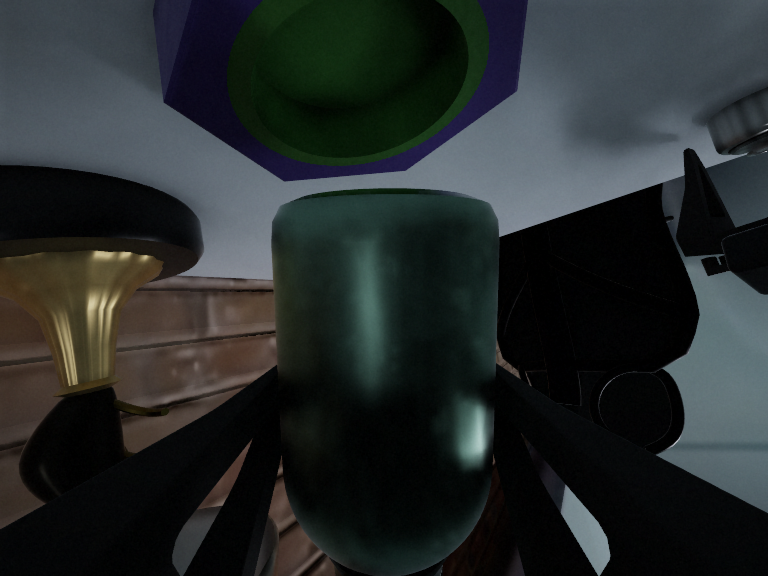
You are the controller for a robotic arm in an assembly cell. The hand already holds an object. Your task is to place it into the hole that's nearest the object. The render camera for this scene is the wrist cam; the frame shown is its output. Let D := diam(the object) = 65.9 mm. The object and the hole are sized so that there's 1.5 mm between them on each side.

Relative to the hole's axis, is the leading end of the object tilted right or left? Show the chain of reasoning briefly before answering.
Leading end at [384, 203]
50 mm back along its center line: [386, 364]
If it were straight, that would be at [421, 370]
The difference has a component of 35.3 px left
At about 3.35 px/mm, that's 35.3 / 3.35 = 10.5 mm
Its rear end leans asin(10.5 / 50) = 12° that way, so its leading end points right
So: right

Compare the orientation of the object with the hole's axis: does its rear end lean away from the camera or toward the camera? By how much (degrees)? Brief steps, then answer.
If it were straight, the object would be seen about 67° from end-on
It's seen about 83° from end-on
Its rear end leans 83 - 67 = 16° away from the camera, so its leading end points toward the camera
So: away, 16°

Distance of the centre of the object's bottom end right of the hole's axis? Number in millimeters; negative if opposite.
-0.5

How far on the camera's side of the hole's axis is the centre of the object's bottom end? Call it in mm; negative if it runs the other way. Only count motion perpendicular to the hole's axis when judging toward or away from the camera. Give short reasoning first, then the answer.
Leading end at [384, 203], hole at [363, 97]
Gap along the axis ≈ 38.5 mm
Pushed straight in, it lands at [359, 91]
Its miss has a component of 6.9 px toward the camera
Scale that way ≈ 2.25 px/mm
Offset = 6.9 / 2.25 = 3.1 mm
So: 3.1
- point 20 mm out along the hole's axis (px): [375, 153]
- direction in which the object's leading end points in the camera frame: [-0.01, -0.99, -0.12]
